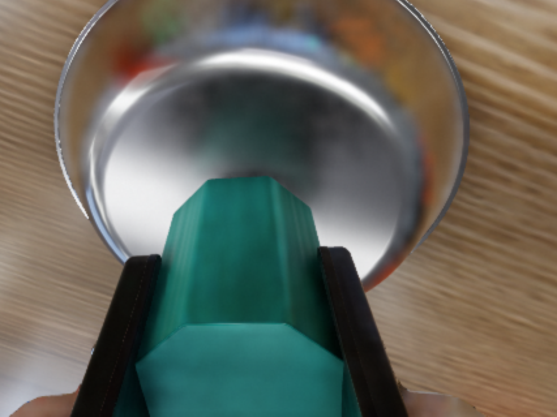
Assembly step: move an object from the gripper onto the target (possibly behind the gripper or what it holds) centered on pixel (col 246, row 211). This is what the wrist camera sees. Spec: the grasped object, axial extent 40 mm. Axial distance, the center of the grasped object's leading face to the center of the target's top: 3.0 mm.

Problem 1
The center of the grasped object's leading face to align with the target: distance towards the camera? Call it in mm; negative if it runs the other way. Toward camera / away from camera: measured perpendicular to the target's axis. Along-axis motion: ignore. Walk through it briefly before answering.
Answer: Leading end at (242, 233), target at (246, 211)
Gap along the axis ≈ 3.0 mm
Pushed straight on, it lands at (243, 225)
Its miss has a component of 14.1 px further from the camera
Scale that way ≈ 2.78 px/mm
Offset = 14.1 / 2.78 = 5.1 mm
So: +5.1
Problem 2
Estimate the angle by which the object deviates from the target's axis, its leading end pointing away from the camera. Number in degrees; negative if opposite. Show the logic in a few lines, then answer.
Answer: If it were straight, the object would be seen about 44° from end-on
It's seen about 42° from end-on
Its tail end leans 44 - 42 = 2° nearer to the camera, so its leading end points further from the camera
So: +2
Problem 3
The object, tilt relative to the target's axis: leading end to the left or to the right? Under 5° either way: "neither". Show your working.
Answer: Leading end at (242, 233)
30 mm back along its center line: (242, 339)
If it were straight, that would be at (234, 341)
The difference has a component of 7.5 px to the right
At about 5.0 px/mm, that's 7.5 / 5.0 = 1.5 mm
Its tail end leans asin(1.5 / 30) = 3° that way, so its leading end points to the left
So: neither
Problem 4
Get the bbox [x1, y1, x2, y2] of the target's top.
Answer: [88, 55, 419, 321]
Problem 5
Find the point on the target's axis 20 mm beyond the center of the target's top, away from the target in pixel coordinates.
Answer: (242, 270)
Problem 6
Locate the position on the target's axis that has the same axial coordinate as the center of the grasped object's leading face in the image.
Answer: (245, 219)
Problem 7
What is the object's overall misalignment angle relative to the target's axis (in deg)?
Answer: 3°
